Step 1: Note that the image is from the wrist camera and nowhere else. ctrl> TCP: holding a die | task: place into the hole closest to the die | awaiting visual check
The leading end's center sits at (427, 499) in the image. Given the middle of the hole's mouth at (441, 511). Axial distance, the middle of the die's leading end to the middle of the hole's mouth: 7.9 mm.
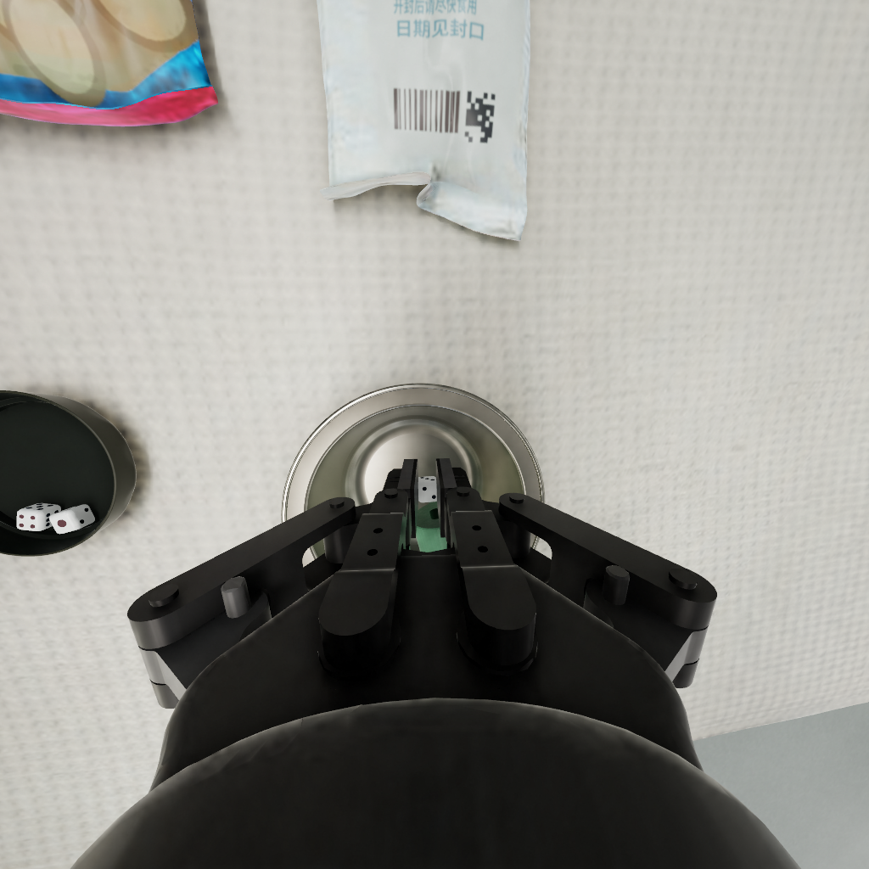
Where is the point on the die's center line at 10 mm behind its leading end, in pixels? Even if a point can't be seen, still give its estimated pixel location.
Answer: (427, 481)
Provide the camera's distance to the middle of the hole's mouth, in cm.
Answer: 16.6 cm
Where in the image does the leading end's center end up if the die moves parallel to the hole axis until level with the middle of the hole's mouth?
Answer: (431, 513)
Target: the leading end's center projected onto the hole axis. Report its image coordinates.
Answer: (438, 498)
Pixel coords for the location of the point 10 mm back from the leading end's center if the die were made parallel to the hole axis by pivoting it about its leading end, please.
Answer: (423, 481)
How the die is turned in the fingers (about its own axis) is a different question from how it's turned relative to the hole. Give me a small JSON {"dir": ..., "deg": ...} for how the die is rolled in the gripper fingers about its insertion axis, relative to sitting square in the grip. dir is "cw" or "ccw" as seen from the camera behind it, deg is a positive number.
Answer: {"dir": "ccw", "deg": 9}
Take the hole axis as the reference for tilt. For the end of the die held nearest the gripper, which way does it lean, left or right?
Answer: right
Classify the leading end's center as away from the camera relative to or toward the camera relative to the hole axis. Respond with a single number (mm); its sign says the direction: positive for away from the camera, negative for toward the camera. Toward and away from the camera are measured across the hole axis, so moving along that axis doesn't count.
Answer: 2
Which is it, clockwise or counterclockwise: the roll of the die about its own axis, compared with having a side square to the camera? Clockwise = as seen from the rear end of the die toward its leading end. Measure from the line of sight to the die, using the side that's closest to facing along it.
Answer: Counterclockwise
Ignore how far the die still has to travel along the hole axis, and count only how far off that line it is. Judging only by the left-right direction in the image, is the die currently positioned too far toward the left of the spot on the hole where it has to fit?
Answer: Yes
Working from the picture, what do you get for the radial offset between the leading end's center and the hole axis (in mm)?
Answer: 6
